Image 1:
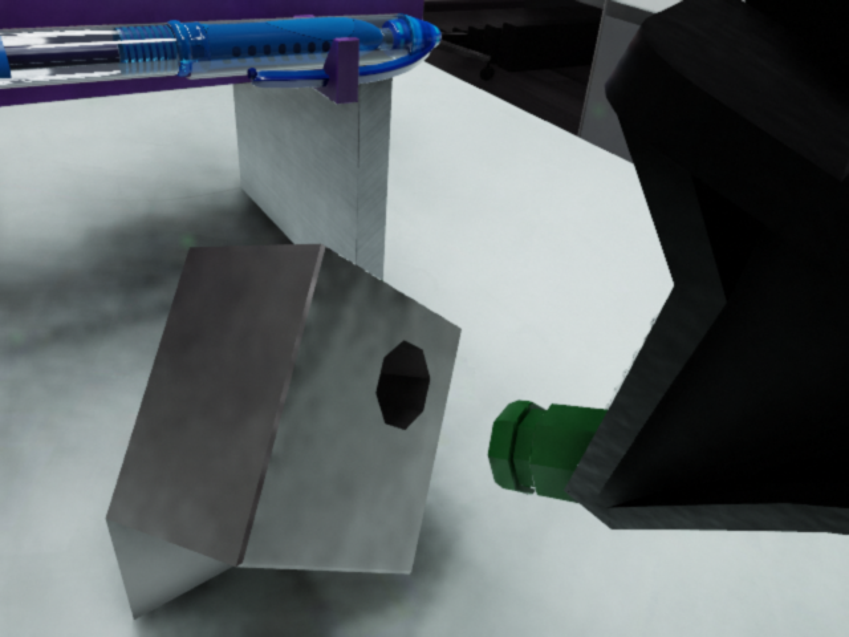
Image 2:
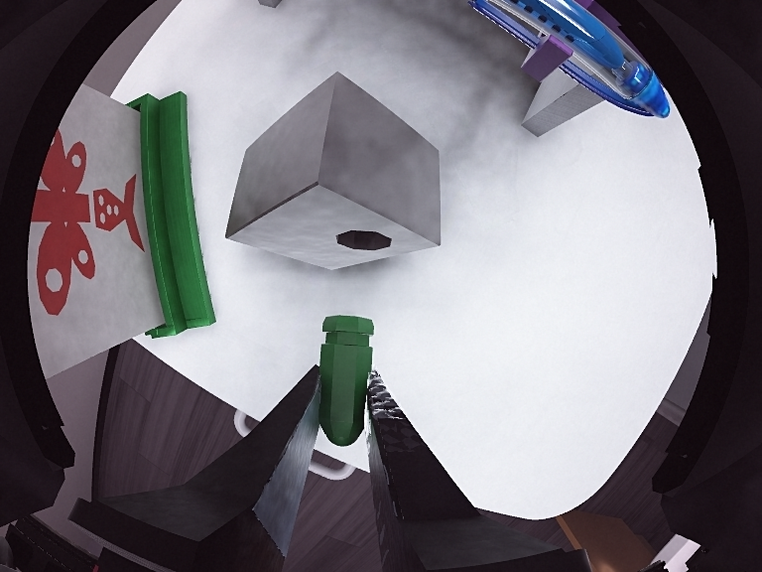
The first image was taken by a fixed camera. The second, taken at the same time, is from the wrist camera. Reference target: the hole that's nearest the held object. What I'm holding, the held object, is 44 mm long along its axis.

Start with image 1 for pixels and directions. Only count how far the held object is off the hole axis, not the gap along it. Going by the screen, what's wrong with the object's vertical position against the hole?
It's low

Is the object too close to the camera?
No.

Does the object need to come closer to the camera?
Yes.
